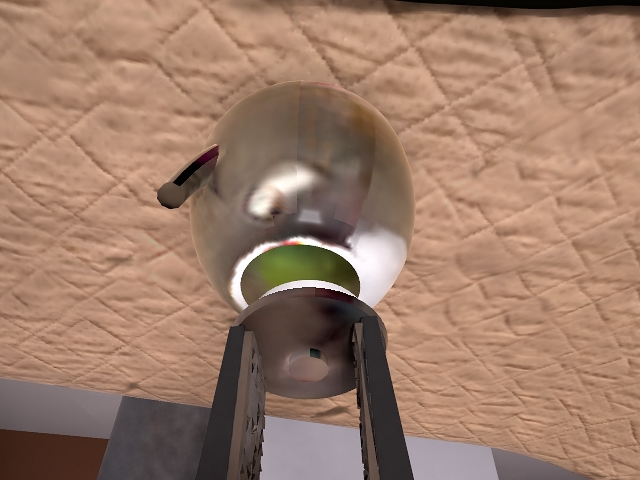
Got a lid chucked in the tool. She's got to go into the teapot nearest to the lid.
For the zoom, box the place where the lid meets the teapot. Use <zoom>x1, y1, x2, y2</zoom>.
<zoom>170, 190, 410, 430</zoom>
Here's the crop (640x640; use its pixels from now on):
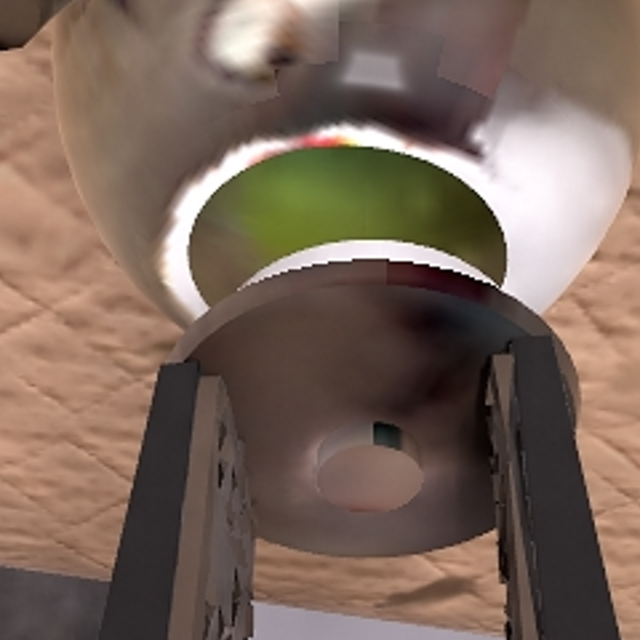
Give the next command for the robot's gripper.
Swing the lid's back end 4° away from the camera, pivoting on its leading end. Move the lid 2.8 mm left and 3.4 mm away from the camera. Then slide it straight in.
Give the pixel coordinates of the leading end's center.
(369, 355)
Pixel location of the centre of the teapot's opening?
(347, 263)
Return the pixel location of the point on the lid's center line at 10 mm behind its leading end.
(369, 424)
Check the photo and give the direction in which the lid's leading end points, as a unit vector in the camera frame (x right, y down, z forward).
[-0.02, -0.61, 0.79]
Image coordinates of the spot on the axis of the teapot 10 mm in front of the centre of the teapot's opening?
(345, 324)
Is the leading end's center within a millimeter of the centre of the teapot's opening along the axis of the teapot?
no
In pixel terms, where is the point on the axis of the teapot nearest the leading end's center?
(343, 374)
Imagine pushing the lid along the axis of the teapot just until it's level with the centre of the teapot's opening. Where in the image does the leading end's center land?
(371, 244)
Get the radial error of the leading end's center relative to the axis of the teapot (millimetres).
4.4
